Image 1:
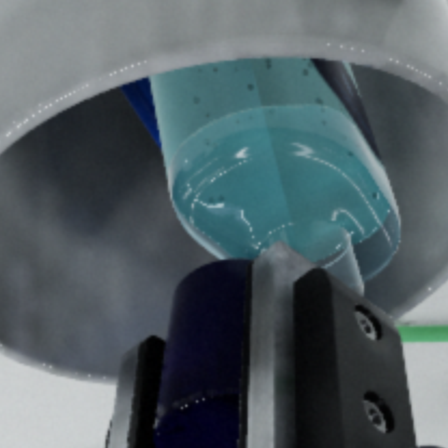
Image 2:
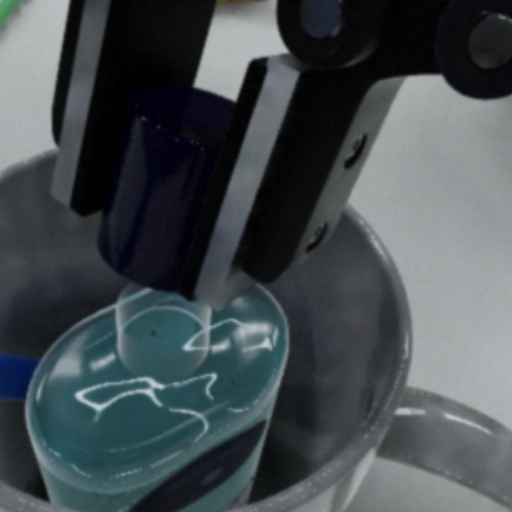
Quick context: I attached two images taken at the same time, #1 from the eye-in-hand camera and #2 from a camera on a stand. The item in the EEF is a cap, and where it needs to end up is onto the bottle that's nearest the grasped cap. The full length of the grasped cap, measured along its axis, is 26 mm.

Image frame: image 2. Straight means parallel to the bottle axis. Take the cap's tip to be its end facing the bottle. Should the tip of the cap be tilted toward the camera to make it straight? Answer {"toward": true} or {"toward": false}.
{"toward": false}
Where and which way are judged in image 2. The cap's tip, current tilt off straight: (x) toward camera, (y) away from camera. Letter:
x
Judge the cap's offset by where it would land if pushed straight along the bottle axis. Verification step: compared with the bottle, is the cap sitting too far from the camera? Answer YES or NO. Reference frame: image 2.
YES
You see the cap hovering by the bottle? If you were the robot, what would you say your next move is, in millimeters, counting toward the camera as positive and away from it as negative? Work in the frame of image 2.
+12.0 mm
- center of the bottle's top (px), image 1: (303, 250)
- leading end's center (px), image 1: (241, 309)
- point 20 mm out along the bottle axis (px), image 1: (329, 357)
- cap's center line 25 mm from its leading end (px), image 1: (236, 438)
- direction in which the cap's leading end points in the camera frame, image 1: [0.00, -0.75, 0.67]
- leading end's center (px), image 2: (161, 252)
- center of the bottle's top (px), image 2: (161, 342)
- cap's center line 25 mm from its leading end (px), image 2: (202, 122)
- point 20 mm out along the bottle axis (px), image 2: (161, 263)
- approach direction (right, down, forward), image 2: [-0.09, 0.70, 0.71]
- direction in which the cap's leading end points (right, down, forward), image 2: [-0.32, 0.81, 0.50]
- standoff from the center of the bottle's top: 0.95 cm
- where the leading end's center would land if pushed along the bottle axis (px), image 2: (161, 287)
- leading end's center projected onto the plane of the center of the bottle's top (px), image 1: (231, 259)
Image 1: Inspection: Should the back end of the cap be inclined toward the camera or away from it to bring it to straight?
The back end should be inclined 17° away from the camera.
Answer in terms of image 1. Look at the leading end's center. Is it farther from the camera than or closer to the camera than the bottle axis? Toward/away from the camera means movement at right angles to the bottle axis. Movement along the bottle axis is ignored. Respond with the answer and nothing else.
closer
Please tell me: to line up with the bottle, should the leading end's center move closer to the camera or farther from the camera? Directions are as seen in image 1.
farther
